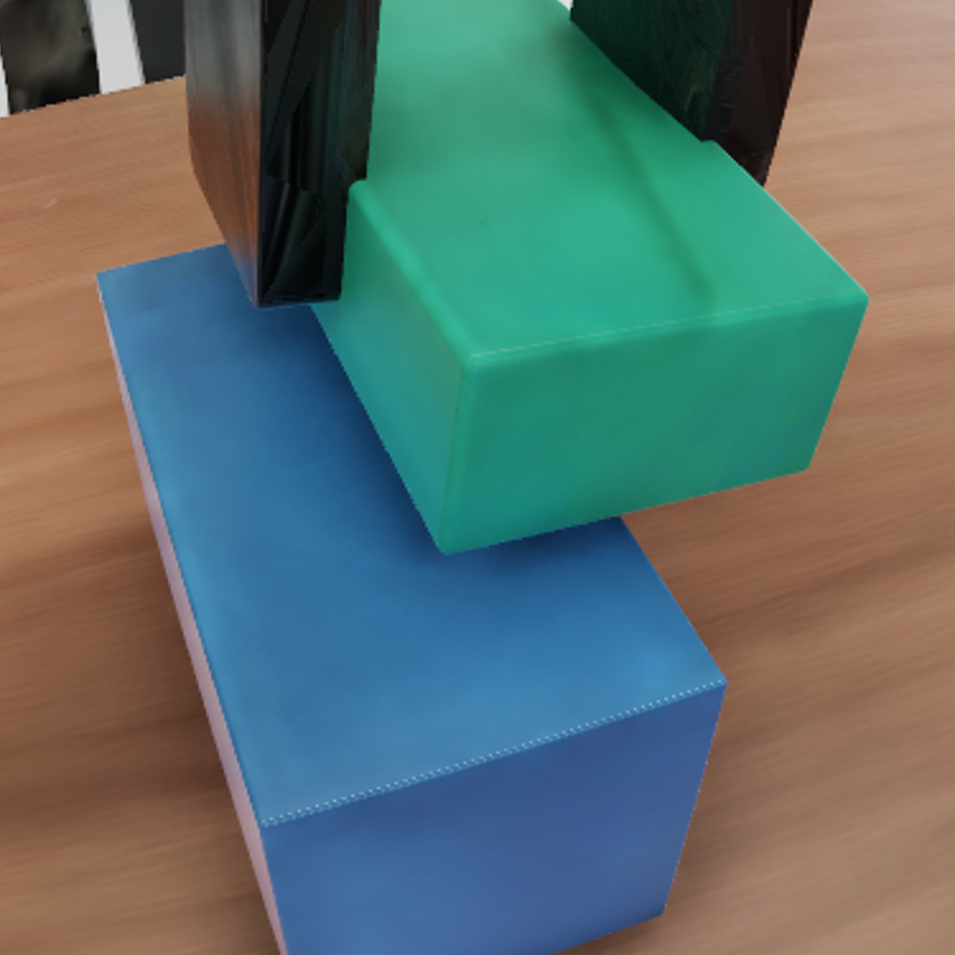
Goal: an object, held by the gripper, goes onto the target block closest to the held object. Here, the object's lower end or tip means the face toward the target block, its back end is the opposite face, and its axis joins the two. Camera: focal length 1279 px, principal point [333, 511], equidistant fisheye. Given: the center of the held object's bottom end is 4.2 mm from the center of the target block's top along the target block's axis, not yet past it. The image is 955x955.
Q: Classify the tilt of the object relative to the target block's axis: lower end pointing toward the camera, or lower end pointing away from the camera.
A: away
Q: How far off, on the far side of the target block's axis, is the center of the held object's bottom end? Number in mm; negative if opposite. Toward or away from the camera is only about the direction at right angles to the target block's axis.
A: 16.5
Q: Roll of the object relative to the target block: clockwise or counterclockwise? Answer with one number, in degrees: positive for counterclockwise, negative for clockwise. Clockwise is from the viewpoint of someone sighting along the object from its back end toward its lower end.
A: 1.3
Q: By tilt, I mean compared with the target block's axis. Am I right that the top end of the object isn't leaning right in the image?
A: No
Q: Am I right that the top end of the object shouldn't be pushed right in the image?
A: Yes
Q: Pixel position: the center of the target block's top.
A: [351, 433]
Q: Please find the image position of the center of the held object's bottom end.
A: [461, 255]
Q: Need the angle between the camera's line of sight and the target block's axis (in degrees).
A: 49.9
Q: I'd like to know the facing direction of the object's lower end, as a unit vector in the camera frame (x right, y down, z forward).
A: [-0.03, 0.70, 0.71]
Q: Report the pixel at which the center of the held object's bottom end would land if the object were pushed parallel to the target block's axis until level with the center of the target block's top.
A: [462, 298]
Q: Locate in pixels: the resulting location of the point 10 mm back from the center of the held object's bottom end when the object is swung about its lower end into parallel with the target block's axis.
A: [459, 143]
